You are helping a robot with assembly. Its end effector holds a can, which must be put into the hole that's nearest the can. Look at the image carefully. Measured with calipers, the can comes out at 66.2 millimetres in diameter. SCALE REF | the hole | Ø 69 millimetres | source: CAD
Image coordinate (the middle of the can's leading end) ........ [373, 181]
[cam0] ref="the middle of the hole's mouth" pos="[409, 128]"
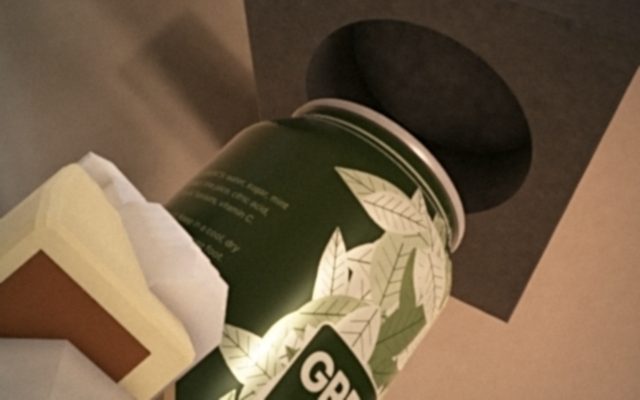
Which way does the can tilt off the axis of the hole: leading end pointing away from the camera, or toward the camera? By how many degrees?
5 degrees toward
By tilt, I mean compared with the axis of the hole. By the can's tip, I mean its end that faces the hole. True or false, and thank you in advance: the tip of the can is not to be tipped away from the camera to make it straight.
False
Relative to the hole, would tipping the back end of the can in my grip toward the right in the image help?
Yes
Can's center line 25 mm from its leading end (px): [315, 248]
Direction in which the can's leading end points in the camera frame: [0.60, -0.67, 0.44]
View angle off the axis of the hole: 49 degrees
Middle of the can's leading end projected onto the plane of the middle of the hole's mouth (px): [410, 127]
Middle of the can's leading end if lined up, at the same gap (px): [372, 182]
